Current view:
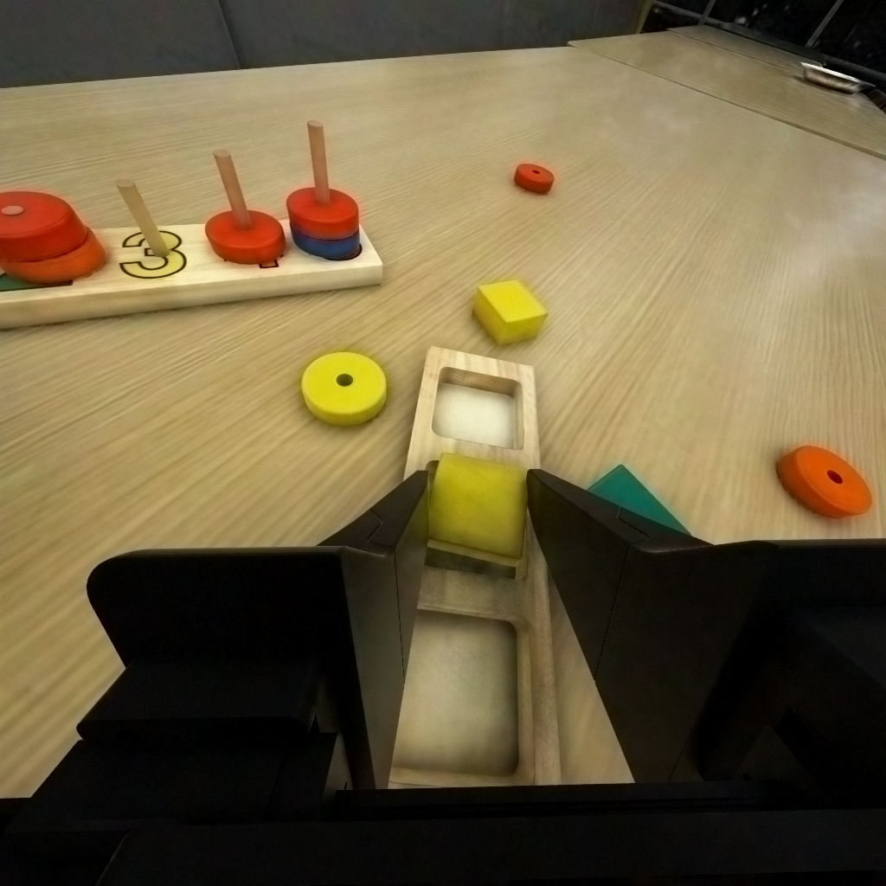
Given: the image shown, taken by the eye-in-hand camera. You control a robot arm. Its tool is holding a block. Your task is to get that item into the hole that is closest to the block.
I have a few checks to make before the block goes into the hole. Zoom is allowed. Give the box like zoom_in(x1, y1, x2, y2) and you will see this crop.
zoom_in(360, 420, 560, 620)
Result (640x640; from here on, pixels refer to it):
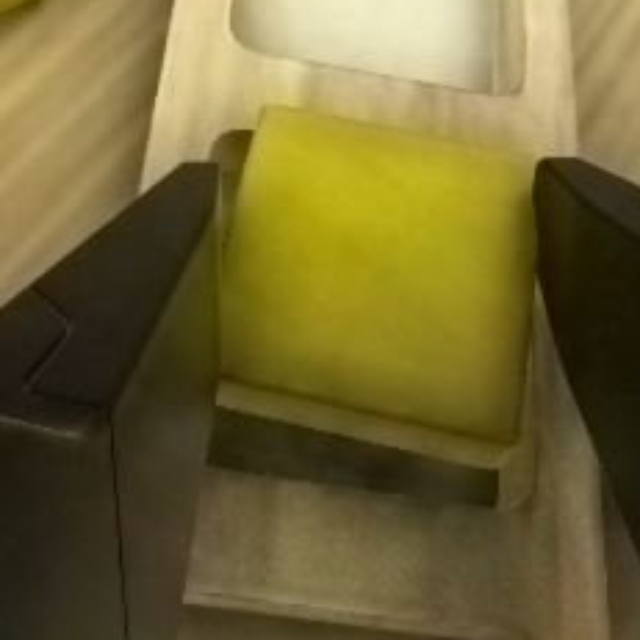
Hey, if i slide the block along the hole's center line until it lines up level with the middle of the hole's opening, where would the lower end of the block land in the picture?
(363, 304)
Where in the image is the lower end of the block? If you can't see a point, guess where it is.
(369, 295)
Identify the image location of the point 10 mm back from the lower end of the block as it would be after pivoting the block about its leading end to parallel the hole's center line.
(393, 262)
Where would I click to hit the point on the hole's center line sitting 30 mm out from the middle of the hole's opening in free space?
(443, 192)
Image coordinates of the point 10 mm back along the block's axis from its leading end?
(378, 258)
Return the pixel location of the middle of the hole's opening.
(363, 304)
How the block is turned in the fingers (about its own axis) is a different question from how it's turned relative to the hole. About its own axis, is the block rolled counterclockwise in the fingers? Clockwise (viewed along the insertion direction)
no
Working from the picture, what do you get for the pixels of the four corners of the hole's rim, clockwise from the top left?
(212, 123), (529, 177), (539, 516), (159, 460)
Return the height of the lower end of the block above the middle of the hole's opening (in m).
0.0031 m
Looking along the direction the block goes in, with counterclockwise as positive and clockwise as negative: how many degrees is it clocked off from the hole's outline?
-7.1°
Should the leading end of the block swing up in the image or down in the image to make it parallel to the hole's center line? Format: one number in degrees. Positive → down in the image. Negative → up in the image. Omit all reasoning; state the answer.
-2.0
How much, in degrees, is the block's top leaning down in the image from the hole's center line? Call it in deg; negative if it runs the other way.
-2.0
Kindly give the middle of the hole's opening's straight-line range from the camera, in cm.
12.2 cm
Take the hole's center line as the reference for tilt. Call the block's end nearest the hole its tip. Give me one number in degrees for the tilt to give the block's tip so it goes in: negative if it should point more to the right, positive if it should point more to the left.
+8.8°
